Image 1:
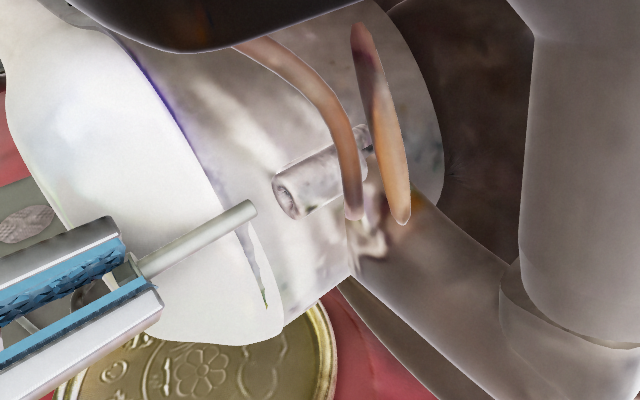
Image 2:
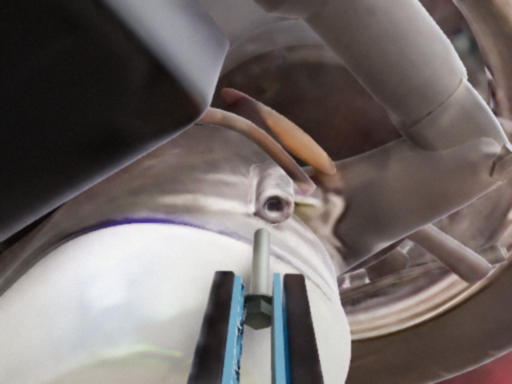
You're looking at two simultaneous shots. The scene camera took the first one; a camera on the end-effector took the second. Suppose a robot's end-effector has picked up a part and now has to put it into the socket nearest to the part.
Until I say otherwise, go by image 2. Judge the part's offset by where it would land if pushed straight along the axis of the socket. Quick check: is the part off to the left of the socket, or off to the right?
It's off to the left.
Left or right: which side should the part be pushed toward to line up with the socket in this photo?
right
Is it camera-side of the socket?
No.
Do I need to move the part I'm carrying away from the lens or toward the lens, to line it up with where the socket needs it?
I need to move it toward the lens.
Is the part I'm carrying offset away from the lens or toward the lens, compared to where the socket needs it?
It's offset away from the lens.
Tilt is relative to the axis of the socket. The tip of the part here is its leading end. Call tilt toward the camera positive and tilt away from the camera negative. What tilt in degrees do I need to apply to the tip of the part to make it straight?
-6°
